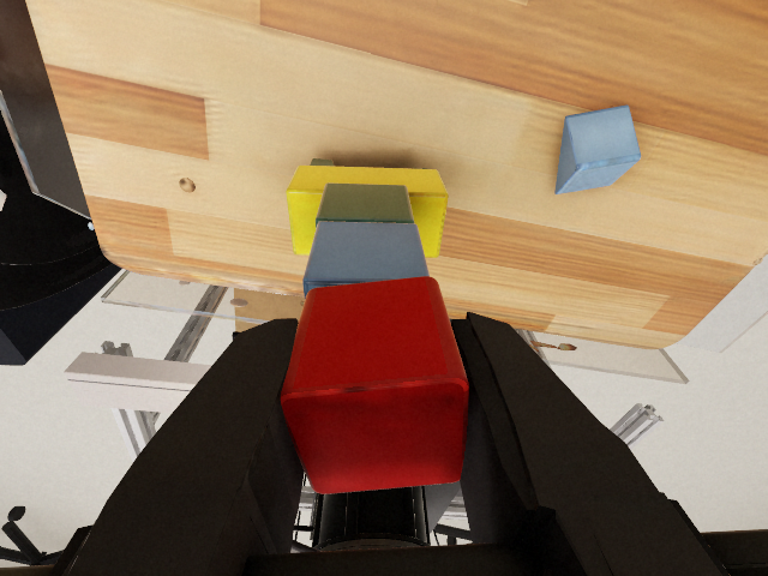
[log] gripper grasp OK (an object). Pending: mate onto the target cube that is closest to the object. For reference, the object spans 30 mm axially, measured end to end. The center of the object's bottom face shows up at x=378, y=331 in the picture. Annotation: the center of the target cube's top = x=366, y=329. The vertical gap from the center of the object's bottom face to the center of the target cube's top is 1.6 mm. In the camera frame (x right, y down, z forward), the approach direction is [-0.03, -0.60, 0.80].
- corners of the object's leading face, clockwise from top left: x=303, y=287, x=438, y=273, x=440, y=368, x=328, y=379
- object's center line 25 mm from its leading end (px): x=380, y=420
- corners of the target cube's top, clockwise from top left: x=300, y=280, x=433, y=282, x=420, y=368, x=311, y=368
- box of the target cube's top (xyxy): [300, 280, 433, 368]
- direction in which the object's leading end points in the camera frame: [-0.03, -0.54, 0.84]
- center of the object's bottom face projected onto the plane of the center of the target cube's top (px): x=377, y=326

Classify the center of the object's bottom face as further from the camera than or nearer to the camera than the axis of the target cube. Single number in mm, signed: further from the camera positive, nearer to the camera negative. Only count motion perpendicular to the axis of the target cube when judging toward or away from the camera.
-1

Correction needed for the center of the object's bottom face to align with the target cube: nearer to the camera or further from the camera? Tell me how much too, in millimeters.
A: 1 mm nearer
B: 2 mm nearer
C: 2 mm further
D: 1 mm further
D

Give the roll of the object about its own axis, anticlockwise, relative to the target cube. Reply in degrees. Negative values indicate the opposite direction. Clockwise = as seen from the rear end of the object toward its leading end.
8.1

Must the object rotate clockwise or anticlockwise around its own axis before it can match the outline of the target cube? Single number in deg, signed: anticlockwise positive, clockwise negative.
-8.1

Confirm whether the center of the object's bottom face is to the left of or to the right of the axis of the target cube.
right

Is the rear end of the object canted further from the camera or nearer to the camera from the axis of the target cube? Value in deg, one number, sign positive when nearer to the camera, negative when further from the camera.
4.4

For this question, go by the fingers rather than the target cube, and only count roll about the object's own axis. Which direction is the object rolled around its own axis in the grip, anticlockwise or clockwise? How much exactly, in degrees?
anticlockwise, 5.2°
